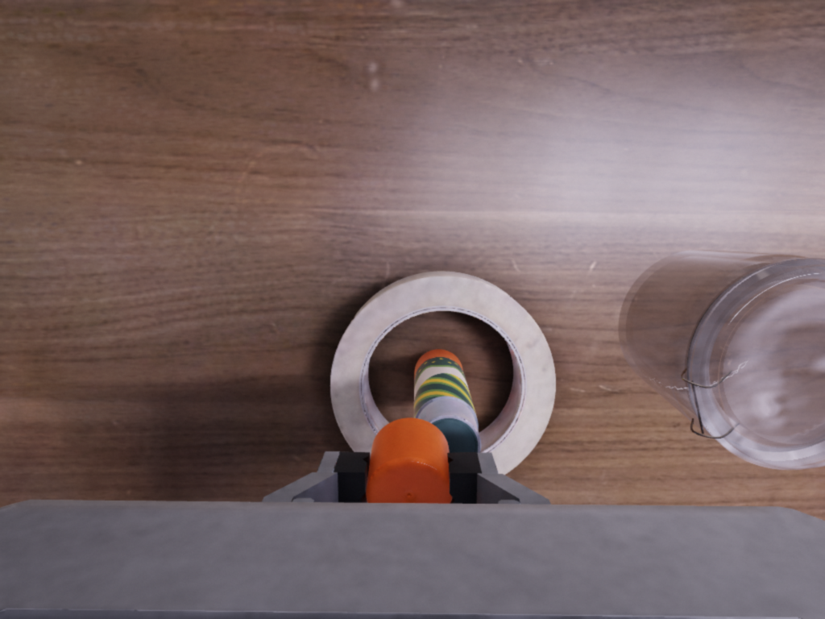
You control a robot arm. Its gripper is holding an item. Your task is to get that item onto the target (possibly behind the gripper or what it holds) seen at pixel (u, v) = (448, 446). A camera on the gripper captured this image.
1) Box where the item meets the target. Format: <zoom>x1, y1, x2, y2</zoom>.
<zoom>300, 300, 540, 540</zoom>
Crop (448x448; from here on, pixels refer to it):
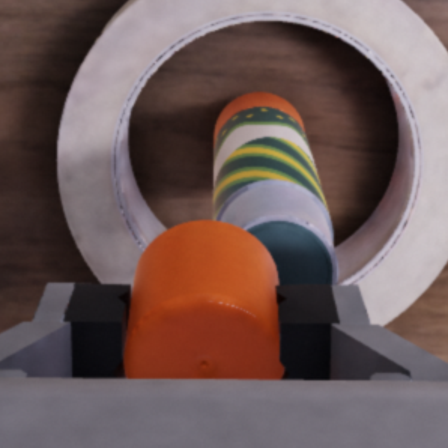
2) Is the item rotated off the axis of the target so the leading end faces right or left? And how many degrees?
right, 1°
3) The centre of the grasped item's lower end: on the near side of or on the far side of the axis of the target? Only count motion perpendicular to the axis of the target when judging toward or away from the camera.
near side
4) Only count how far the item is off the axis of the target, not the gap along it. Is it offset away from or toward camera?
Toward
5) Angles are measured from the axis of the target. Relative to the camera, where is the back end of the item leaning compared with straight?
Away from the camera
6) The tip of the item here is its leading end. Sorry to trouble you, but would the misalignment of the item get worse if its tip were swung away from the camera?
No
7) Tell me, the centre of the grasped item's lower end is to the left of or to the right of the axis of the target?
left
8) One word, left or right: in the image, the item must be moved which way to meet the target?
right
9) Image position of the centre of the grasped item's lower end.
(206, 283)
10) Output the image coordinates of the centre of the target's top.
(277, 273)
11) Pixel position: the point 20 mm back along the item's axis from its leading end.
(204, 350)
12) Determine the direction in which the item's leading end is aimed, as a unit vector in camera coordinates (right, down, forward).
[0.01, -0.31, 0.95]
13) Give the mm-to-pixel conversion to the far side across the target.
4.7
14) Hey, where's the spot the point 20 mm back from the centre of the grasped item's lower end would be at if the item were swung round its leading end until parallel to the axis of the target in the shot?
(205, 335)
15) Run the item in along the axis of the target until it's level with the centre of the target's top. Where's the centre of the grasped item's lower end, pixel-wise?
(207, 250)
